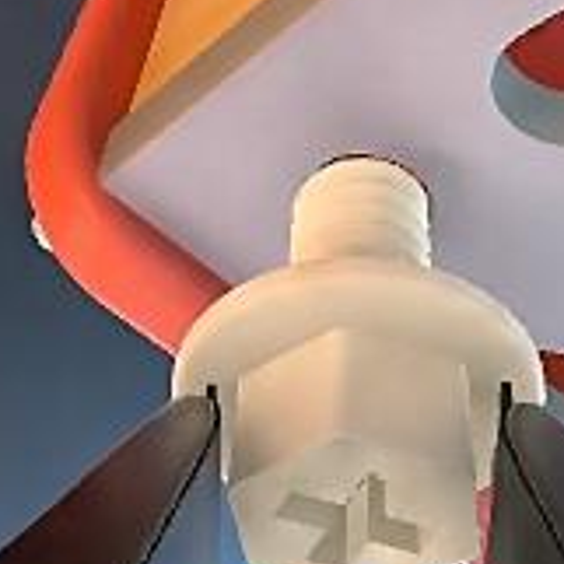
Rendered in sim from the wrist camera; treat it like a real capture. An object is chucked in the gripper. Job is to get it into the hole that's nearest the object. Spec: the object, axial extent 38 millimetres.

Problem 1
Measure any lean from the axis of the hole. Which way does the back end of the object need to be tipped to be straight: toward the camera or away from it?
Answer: The back end needs to be tipped away from the camera.
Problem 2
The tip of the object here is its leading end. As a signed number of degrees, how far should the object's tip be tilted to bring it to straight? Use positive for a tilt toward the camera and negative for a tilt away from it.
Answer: +5°
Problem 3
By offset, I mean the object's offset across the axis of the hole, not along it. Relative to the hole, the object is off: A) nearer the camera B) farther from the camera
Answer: A
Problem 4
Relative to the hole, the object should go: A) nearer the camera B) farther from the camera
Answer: B
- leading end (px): (364, 195)
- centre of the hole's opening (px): (370, 205)
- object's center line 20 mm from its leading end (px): (363, 341)
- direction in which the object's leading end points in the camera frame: [0.01, -0.54, 0.84]
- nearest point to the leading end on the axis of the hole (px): (360, 240)
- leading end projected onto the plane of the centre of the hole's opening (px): (374, 160)
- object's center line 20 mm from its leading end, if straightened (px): (322, 344)
